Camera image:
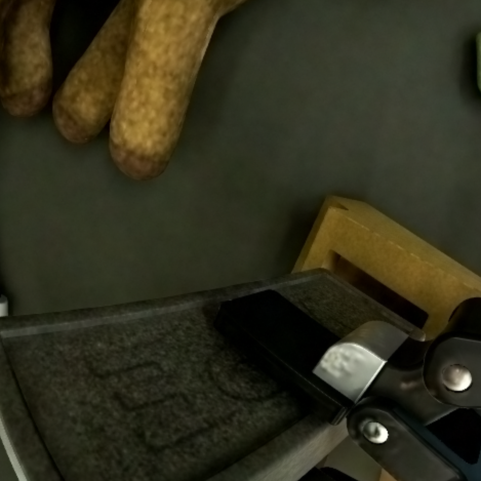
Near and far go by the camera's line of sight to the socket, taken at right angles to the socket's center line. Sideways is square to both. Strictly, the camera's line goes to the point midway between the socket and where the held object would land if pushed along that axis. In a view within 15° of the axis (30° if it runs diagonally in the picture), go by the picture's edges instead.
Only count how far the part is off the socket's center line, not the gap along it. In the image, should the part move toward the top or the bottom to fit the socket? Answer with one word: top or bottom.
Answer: top

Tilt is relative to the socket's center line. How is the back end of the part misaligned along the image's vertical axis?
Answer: Tilted down

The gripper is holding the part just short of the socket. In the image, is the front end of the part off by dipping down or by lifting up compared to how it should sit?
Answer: up

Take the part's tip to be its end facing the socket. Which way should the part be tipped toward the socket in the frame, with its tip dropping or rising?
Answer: dropping

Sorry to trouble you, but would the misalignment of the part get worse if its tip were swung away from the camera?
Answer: Yes

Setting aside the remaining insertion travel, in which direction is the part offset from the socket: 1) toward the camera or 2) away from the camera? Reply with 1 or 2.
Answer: 1

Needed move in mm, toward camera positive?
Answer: -4.1 mm
